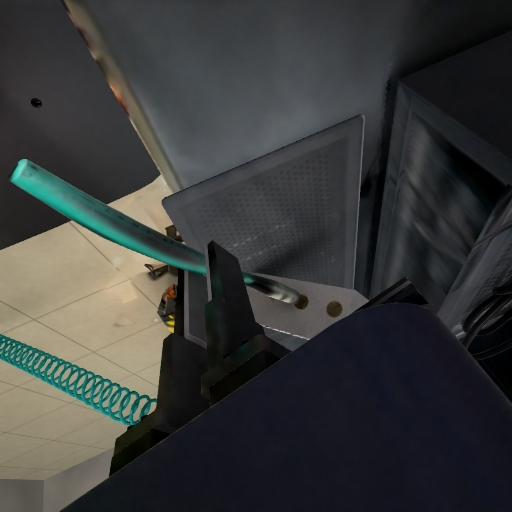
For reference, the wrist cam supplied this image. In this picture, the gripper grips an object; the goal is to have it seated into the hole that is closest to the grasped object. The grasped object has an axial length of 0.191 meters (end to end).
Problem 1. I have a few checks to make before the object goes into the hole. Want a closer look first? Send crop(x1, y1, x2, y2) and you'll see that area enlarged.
crop(250, 250, 350, 350)
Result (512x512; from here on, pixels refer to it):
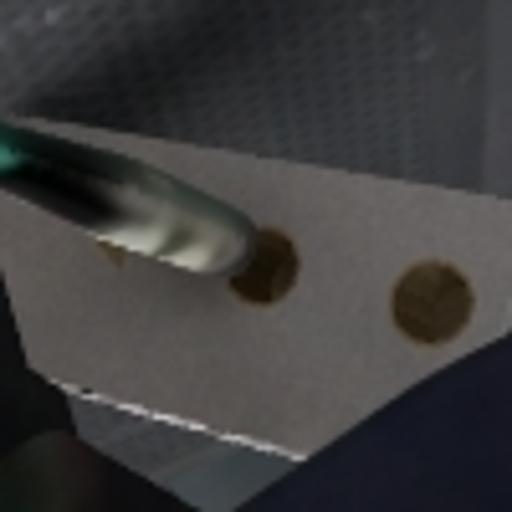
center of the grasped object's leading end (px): (225, 243)
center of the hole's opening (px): (262, 266)
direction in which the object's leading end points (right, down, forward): [0.57, 0.30, 0.77]
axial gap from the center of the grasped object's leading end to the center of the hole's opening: 18.8 mm
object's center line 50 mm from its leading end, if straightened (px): (36, 146)
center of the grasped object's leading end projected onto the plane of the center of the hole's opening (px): (282, 272)
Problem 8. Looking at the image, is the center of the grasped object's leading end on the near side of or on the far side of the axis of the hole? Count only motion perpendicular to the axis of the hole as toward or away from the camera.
near side
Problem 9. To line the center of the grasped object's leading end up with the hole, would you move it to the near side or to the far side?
far side
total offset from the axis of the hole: 3.8 mm
